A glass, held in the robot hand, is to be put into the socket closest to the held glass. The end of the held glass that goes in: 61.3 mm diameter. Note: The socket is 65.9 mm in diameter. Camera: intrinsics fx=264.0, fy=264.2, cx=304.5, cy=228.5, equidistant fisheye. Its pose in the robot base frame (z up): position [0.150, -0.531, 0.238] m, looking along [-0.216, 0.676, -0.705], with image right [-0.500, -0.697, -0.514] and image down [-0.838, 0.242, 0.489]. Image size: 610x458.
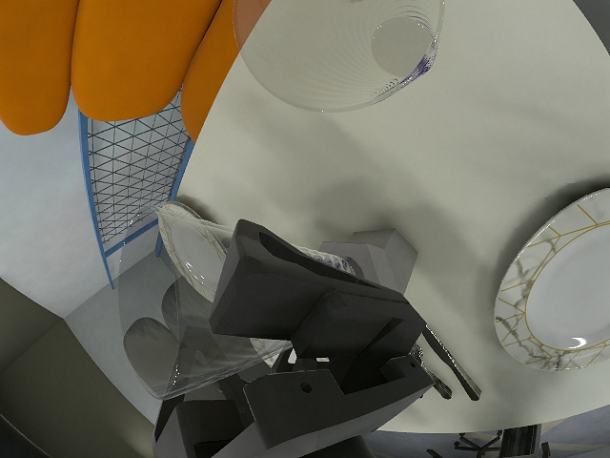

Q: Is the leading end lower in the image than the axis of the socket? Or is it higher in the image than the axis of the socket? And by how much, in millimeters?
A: higher, 0.7 mm
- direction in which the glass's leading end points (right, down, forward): [0.60, 0.12, 0.79]
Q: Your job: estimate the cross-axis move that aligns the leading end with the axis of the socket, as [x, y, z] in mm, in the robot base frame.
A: [0.4, 7.9, -0.4]
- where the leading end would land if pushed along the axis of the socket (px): (342, 290)
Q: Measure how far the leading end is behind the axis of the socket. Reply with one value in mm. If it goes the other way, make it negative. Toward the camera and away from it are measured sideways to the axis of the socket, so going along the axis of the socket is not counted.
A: -7.9
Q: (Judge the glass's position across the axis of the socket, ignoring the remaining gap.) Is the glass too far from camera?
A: No
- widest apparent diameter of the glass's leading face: 69 px
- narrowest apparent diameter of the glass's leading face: 59 px
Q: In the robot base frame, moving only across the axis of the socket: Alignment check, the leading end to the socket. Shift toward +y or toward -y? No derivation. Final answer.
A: +y
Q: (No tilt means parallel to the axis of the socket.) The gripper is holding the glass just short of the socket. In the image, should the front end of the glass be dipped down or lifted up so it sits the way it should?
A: down
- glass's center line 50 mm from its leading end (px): (287, 293)
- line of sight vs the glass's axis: 32°
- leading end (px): (327, 289)
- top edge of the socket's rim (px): (338, 254)
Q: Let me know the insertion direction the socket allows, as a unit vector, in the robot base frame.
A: [-0.69, 0.00, -0.72]
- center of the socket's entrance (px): (335, 290)
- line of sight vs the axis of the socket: 40°
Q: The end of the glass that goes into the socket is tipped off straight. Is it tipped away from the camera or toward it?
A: away
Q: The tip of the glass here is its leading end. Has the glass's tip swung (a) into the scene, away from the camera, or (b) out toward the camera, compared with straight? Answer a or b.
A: a
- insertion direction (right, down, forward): [0.72, 0.23, 0.66]
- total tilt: 12°
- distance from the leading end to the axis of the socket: 8.0 mm
